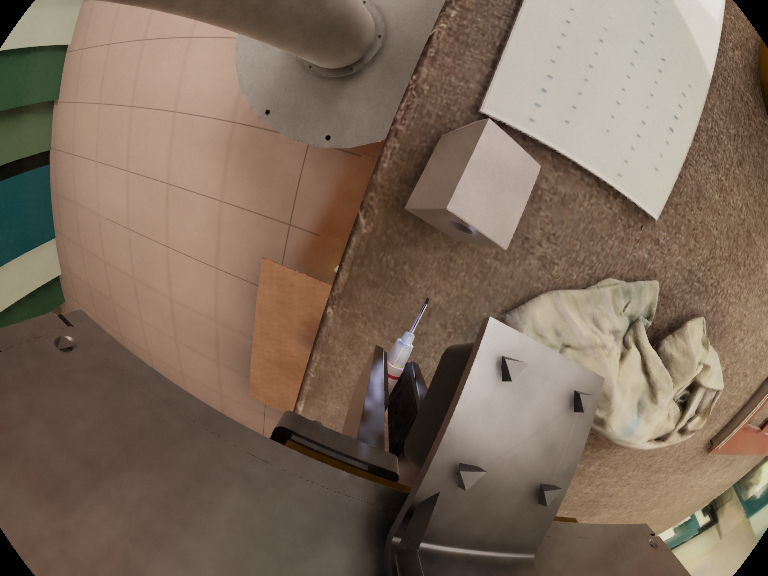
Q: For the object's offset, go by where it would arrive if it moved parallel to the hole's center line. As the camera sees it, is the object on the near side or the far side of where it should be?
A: the far side
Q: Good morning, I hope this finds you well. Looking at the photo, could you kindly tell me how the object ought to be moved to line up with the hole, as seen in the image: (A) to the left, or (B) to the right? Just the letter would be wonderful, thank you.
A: A
